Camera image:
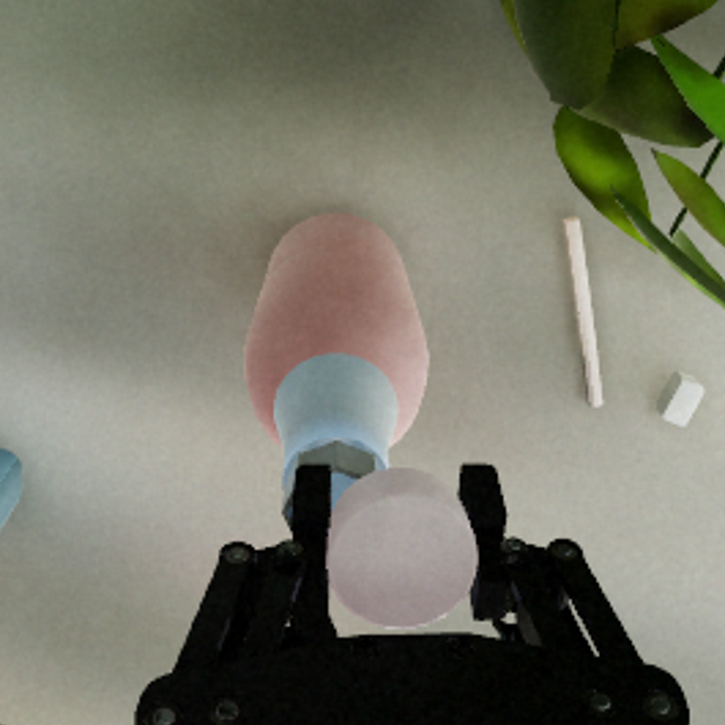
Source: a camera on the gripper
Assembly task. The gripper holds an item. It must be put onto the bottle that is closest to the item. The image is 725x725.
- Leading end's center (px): (398, 533)
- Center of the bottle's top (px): (336, 514)
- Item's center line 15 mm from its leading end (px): (402, 562)
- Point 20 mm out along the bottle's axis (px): (336, 564)
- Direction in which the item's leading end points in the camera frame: [-0.04, -0.18, 0.98]
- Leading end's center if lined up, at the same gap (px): (336, 542)
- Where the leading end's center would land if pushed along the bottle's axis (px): (394, 505)

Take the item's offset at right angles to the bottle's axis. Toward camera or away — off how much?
1.2 mm toward the camera.

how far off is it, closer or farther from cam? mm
closer, 1.2 mm

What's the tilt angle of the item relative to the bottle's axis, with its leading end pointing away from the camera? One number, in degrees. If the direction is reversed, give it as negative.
10.8

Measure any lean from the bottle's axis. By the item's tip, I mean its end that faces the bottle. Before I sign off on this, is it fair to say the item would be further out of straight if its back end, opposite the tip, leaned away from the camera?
No

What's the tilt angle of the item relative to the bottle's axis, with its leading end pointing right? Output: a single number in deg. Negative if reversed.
0.2
